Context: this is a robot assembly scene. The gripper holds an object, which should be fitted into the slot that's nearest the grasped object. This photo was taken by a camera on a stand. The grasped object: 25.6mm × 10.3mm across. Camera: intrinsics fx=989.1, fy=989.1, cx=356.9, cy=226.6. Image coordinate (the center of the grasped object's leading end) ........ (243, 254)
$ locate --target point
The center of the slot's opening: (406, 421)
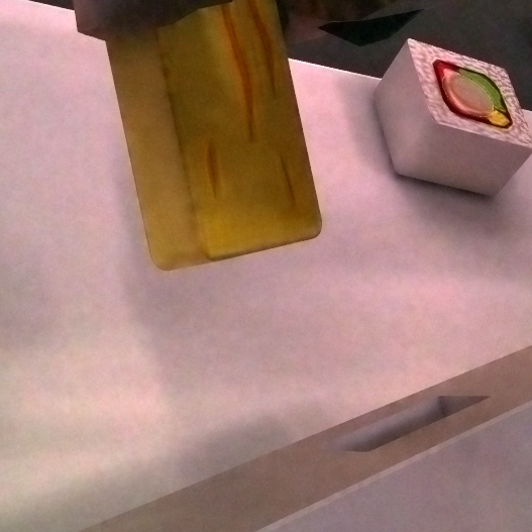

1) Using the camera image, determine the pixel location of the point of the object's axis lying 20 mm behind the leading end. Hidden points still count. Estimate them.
(214, 116)
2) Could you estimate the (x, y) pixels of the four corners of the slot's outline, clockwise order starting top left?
(313, 448), (437, 395), (492, 396), (367, 452)
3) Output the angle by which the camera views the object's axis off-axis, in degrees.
89.2°
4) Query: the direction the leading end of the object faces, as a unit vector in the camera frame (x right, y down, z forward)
[0.20, 0.98, 0.01]
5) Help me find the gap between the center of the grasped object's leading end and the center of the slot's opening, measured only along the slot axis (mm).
28.2 mm
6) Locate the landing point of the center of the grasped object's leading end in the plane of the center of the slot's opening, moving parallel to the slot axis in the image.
(283, 448)
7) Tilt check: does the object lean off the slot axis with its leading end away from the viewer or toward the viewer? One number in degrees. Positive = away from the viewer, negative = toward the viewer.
-0.7
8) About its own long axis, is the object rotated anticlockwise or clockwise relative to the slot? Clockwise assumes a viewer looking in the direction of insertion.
anticlockwise
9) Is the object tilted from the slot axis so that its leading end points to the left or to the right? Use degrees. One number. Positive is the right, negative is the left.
+0.3
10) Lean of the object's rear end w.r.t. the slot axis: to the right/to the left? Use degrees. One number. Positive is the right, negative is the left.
-0.3
